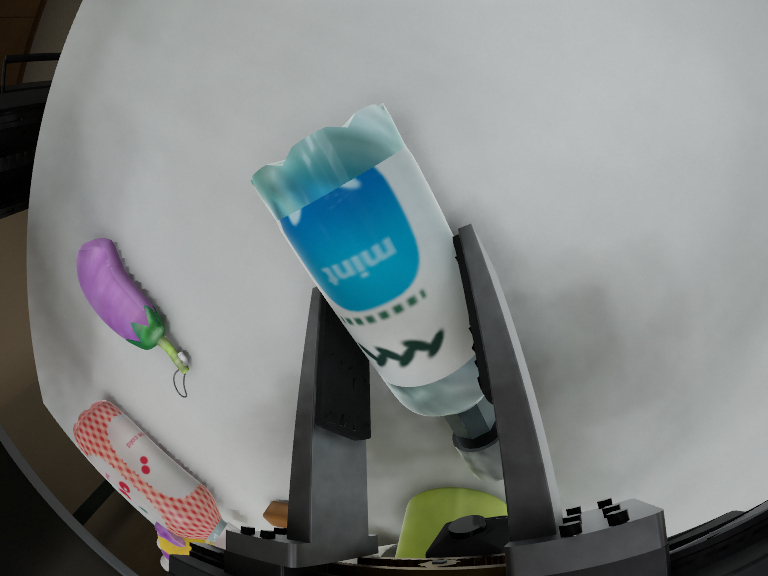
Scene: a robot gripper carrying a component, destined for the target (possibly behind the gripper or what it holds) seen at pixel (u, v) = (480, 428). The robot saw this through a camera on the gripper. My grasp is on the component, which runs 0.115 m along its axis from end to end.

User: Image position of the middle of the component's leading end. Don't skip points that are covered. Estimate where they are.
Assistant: (474, 419)

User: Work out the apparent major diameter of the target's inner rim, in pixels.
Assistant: 53

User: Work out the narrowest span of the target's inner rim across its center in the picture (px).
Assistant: 34

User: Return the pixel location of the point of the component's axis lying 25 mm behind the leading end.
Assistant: (451, 378)

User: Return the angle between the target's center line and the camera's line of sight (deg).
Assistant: 48

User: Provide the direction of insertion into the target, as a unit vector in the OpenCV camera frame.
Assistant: [0.50, 0.83, 0.24]

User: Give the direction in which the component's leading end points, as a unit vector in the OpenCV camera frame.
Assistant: [0.47, 0.80, 0.38]

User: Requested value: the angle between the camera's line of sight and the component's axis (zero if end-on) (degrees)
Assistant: 42

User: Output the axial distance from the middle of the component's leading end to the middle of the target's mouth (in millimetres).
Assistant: 5

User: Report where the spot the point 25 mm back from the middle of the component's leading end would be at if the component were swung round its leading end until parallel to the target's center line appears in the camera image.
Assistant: (448, 373)

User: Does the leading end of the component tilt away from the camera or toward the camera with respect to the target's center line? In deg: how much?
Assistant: 8 deg away

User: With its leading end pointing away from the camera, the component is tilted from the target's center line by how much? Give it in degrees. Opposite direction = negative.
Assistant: 8

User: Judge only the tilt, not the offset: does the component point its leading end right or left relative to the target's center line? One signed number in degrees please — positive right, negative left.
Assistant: 0

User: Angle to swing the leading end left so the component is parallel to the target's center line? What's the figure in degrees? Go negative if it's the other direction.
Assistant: 0

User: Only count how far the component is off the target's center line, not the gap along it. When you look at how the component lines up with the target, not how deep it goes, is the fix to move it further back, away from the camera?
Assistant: No

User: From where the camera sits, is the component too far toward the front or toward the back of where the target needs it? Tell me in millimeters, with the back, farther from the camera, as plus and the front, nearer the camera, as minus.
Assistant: +2 mm
